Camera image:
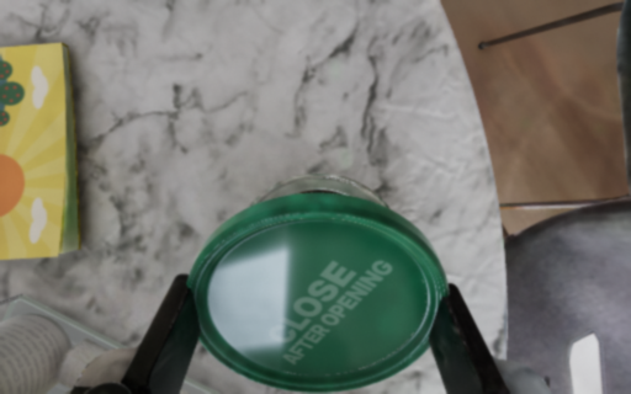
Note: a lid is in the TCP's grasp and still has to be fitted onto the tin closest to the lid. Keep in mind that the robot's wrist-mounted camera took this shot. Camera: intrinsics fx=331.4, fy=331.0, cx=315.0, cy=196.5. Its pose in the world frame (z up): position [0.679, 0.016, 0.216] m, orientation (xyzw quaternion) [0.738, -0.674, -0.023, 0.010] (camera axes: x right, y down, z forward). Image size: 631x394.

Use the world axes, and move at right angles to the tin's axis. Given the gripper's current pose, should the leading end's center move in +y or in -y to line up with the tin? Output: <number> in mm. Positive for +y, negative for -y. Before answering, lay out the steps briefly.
Move right ≈ 0.1 mm, along [0.09, -1.00, 0.00]
Move down in the image ≈ -3.9 mm, along [-1.00, -0.09, 0.00]
y: 0.1 × -1.0 + -3.9 × -0.09 = 0.3 mm
=> +0.3
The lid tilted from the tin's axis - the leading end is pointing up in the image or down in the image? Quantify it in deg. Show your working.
Leading end at [316, 301]
10 mm back along its center line: [316, 325]
If it were straight, that would be at [316, 313]
The difference has a component of 13.9 px down in the image
At about 3.04 px/mm, that's 13.9 / 3.04 = 4.6 mm
Its tail end leans asin(4.6 / 10) = 27° that way, so its leading end points up in the image
=> Up, 27 degrees
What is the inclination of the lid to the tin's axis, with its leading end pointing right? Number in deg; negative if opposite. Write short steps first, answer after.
Leading end at [316, 301]
10 mm back along its center line: [316, 325]
If it were straight, that would be at [316, 313]
The difference has a component of 0.4 px right
At about 3.1 px/mm, that's 0.4 / 3.1 = 0.1 mm
Its tail end leans asin(0.1 / 10) = 1° that way, so its leading end points left
=> -1
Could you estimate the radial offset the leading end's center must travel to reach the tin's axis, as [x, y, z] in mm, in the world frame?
[3.9, 0.3, 0.0]
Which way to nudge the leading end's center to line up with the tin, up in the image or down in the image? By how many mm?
Up, 3.9 mm
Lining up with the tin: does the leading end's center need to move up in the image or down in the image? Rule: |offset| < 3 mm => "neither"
Up
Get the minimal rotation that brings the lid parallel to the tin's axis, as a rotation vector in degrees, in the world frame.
[-3, 27, 0]
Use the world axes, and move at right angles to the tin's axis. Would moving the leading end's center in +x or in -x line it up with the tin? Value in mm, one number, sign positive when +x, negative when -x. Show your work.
Move right ≈ 0.1 mm, along [0.09, -1.00, 0.00]
Move down in the image ≈ -3.9 mm, along [-1.00, -0.09, 0.00]
x: 0.1 × 0.09 + -3.9 × -1.0 = 3.9 mm
=> +3.9
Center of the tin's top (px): [318, 262]
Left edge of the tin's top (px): [228, 262]
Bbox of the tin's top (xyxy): [228, 172, 408, 350]
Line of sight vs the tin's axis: 14 degrees
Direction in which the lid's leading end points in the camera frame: [0.00, -0.50, 0.87]
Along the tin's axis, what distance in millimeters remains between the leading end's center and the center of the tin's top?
Can't tell exactly from nearly end-on: about 34 to 51 mm. A look from the side would help.
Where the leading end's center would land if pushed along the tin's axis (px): [318, 271]
